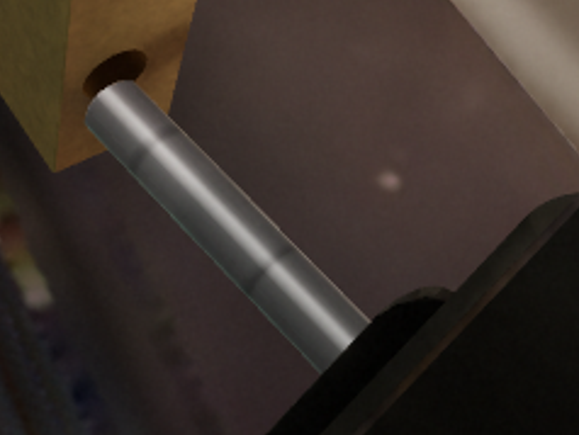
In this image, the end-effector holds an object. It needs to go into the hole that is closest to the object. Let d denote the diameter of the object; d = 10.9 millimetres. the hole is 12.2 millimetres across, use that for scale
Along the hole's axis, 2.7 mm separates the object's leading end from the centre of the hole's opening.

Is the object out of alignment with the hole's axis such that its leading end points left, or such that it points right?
left

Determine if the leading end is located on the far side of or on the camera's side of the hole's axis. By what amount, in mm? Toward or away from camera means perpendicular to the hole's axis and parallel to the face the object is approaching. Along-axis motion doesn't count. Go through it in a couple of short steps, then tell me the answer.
Leading end at [108, 102], hole at [115, 74]
Gap along the axis ≈ 2.7 mm
Pushed straight in, it lands at [100, 90]
Its miss has a component of 4.8 px away from the camera
Scale that way ≈ 2.8 px/mm
Offset = 4.8 / 2.8 = 1.7 mm
=> far side, 1.7 mm

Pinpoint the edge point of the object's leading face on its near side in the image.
[99, 89]

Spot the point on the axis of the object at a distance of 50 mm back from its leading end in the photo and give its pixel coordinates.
[310, 311]

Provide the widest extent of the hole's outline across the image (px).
74 px

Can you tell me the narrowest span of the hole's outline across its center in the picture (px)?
34 px

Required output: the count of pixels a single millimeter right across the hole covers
6.0

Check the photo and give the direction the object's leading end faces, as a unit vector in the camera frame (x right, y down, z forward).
[-0.70, -0.67, 0.24]
